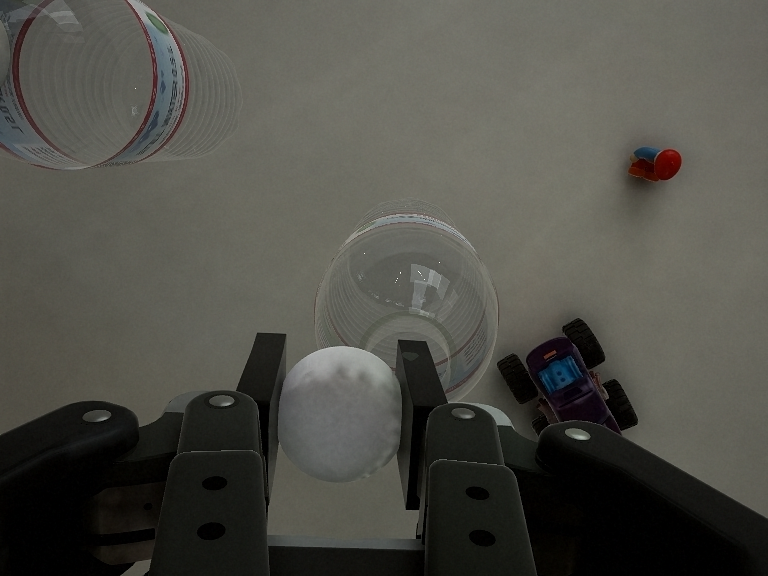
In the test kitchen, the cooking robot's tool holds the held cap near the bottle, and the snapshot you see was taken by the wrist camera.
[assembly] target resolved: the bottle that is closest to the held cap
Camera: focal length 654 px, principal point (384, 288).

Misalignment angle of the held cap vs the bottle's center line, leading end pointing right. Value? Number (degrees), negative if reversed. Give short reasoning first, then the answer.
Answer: Leading end at (341, 405)
10 mm back along its center line: (341, 423)
If it were straight, that would be at (337, 423)
The difference has a component of 3.8 px right
At about 4.71 px/mm, that's 3.8 / 4.71 = 0.8 mm
Its tail end leans asin(0.8 / 10) = 5° that way, so its leading end points left
Answer: -5

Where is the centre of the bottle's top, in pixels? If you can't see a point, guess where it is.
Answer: (407, 372)

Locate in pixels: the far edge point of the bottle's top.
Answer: (403, 413)

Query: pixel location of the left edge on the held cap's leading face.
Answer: (278, 401)

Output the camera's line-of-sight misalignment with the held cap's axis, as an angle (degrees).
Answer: 23

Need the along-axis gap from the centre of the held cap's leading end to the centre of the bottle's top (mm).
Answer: 21.7

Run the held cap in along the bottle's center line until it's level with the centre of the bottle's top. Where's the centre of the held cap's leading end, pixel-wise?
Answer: (348, 372)
